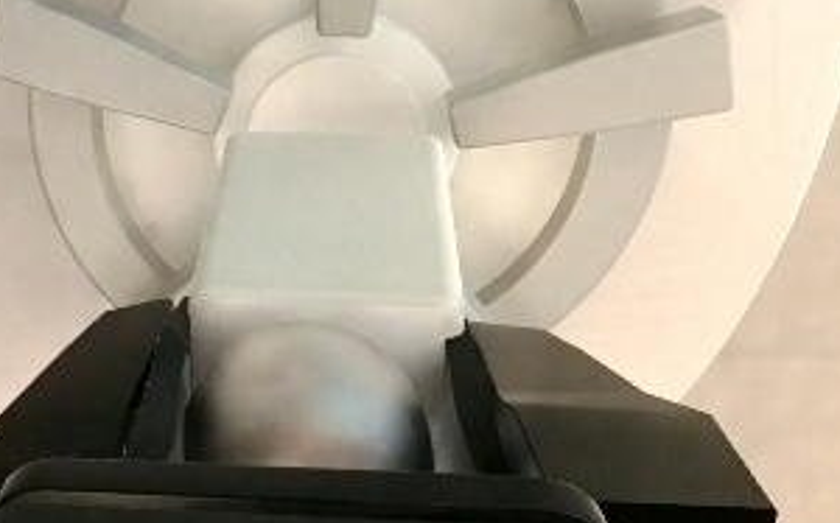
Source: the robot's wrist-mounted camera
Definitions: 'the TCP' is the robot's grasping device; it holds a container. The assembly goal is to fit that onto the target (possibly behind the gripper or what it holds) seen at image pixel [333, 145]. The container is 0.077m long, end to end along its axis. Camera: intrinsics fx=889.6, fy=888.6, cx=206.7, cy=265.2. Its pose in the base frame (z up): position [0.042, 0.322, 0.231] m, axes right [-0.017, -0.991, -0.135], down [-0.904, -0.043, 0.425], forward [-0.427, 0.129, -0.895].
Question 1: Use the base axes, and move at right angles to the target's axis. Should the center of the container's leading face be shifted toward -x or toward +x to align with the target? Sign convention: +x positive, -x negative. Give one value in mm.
4.7
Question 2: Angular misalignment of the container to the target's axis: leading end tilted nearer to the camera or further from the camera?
Further
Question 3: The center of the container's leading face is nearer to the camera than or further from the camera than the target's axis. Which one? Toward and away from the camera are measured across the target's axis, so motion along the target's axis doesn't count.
Further
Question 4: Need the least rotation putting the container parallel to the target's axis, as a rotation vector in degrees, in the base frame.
[0, -2, 0]
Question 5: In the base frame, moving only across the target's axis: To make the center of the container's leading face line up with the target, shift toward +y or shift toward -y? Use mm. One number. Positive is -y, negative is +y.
0.4
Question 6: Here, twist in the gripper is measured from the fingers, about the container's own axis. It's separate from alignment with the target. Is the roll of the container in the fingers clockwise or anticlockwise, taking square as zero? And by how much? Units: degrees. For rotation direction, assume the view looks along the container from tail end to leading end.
Clockwise, 2 degrees
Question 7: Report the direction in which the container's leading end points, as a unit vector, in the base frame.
[-0.03, -0.01, -1.00]
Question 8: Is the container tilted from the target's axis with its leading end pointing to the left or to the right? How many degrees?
0 degrees
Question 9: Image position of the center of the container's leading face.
(329, 232)
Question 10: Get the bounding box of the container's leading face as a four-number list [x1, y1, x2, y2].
[225, 130, 443, 328]
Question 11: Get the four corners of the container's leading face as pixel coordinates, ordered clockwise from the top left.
(225, 130), (443, 133), (426, 328), (228, 319)
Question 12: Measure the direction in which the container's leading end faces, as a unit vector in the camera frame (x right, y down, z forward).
[0.14, -0.40, 0.91]
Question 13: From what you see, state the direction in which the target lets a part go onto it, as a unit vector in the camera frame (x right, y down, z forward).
[0.13, -0.43, 0.89]
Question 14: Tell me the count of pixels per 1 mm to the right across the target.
5.0
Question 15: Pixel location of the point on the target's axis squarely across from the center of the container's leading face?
(332, 206)
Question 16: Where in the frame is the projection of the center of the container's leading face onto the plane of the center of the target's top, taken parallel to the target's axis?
(331, 167)
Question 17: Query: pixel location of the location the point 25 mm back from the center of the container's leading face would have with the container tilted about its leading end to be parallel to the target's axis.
(327, 299)
